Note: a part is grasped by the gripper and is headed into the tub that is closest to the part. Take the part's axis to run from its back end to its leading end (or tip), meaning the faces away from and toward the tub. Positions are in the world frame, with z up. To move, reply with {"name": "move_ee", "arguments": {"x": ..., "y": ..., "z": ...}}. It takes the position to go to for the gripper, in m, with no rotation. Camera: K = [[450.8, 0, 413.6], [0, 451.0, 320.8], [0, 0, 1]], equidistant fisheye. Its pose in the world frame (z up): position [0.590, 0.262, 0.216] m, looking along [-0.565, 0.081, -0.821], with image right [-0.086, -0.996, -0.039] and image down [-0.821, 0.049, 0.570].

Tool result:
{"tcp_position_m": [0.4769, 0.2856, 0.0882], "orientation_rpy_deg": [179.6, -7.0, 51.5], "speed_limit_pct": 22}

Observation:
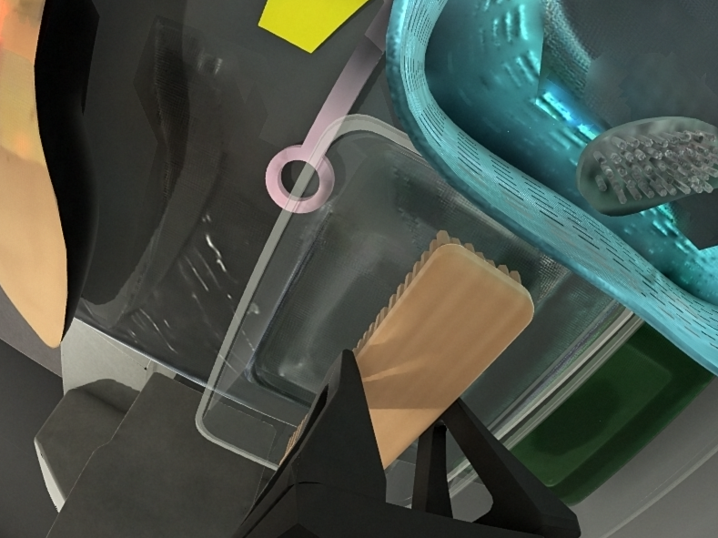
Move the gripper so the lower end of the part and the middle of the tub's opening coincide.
{"name": "move_ee", "arguments": {"x": 0.4703, "y": 0.2881, "z": 0.0856}}

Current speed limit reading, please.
22%
